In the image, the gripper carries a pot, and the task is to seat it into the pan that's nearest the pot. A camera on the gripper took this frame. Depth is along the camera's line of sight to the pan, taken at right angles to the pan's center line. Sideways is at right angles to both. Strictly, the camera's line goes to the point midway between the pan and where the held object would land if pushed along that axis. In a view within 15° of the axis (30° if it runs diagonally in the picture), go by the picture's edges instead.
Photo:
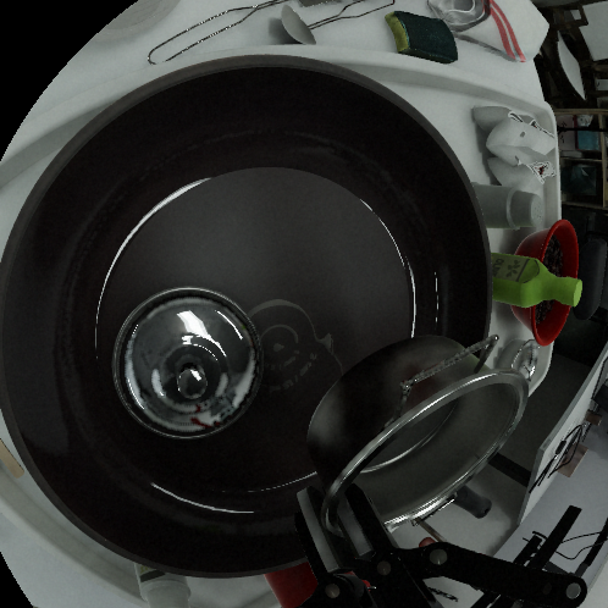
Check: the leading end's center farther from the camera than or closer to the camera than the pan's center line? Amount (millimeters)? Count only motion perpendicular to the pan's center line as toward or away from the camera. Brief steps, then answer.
Leading end at (393, 412), pan at (316, 385)
Gap along the axis ≈ 34.1 mm
Pushed straight in, it lands at (353, 383)
Its miss has a component of 27.3 px farther from the camera
Scale that way ≈ 1.46 px/mm
Offset = 27.3 / 1.46 = 18.7 mm
Answer: farther, 18.7 mm
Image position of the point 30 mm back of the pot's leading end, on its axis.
(430, 459)
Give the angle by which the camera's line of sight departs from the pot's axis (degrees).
58 degrees
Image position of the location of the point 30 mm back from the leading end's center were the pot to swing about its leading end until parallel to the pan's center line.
(441, 444)
